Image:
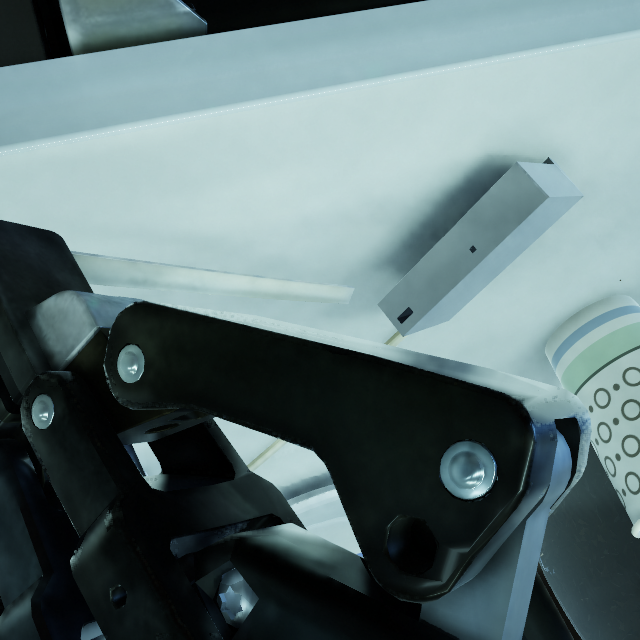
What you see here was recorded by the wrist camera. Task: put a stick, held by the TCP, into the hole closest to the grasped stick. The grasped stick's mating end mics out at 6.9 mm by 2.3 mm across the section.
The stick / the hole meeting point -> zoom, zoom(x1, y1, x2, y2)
zoom(280, 190, 430, 340)
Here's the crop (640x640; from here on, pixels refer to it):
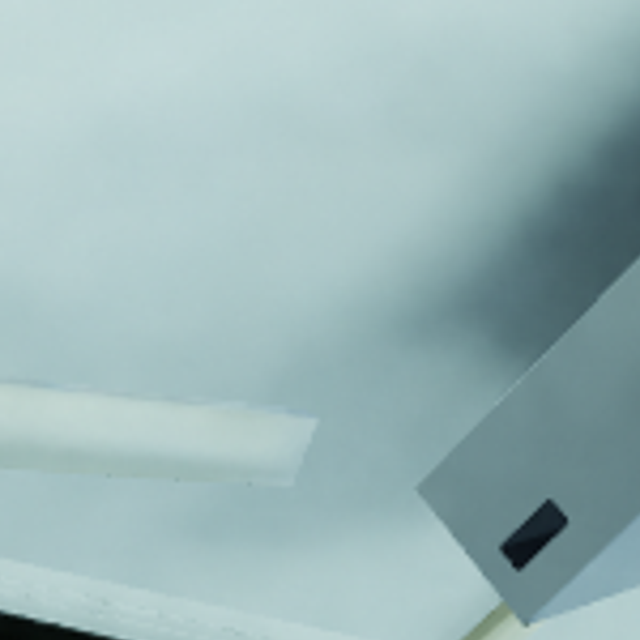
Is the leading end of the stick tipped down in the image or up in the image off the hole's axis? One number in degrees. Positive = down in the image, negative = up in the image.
8
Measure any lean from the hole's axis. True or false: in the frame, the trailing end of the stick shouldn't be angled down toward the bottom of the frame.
False
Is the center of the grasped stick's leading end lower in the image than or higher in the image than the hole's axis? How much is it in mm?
13.1 mm higher
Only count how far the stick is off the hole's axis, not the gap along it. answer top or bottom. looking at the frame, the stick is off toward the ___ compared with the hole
top
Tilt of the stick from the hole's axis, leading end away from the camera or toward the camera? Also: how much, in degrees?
8° away
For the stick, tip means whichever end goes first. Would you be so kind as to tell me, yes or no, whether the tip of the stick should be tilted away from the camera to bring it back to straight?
No
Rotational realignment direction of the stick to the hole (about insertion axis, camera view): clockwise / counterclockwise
clockwise
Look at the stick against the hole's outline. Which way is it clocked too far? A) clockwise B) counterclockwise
B
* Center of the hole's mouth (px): (534, 535)
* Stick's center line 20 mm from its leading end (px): (178, 434)
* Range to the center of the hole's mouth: 29.9 cm
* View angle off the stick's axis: 28°
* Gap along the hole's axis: 40.2 mm
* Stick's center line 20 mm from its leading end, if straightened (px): (159, 478)
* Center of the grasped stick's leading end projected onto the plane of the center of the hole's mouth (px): (521, 396)
